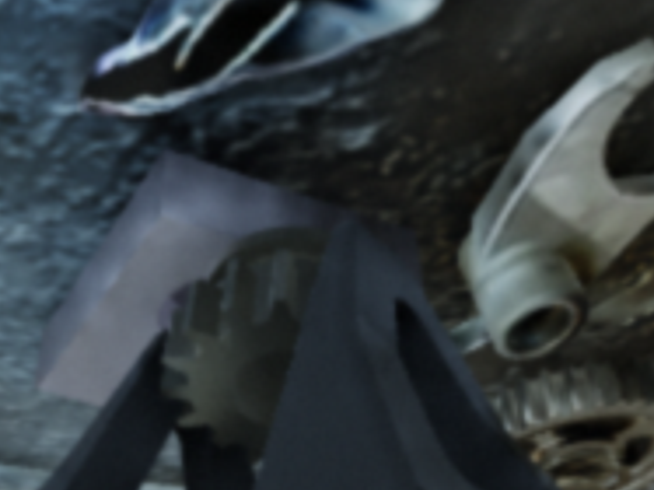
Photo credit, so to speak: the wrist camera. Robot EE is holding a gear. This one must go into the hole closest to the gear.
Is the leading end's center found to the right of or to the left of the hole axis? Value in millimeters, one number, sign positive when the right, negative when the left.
9.7
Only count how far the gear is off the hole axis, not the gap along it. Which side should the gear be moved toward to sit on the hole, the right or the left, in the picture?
left
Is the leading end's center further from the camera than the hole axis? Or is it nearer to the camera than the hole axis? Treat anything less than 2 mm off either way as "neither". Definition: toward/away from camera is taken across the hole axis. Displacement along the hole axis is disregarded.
nearer
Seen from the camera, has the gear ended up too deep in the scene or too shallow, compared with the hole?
Too shallow
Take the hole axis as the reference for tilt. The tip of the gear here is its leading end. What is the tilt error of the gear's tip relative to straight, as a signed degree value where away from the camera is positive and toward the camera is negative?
+11.0°
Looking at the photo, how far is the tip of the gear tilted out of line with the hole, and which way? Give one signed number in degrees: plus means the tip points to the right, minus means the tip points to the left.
4.3°
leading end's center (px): (295, 295)
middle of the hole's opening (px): (240, 322)
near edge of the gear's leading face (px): (296, 226)
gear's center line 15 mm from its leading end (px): (291, 359)
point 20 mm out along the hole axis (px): (240, 413)
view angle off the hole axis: 55.3°
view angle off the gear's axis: 42.8°
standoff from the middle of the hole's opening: 9.9 mm
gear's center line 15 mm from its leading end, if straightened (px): (298, 370)
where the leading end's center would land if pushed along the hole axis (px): (293, 249)
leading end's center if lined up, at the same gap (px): (240, 366)
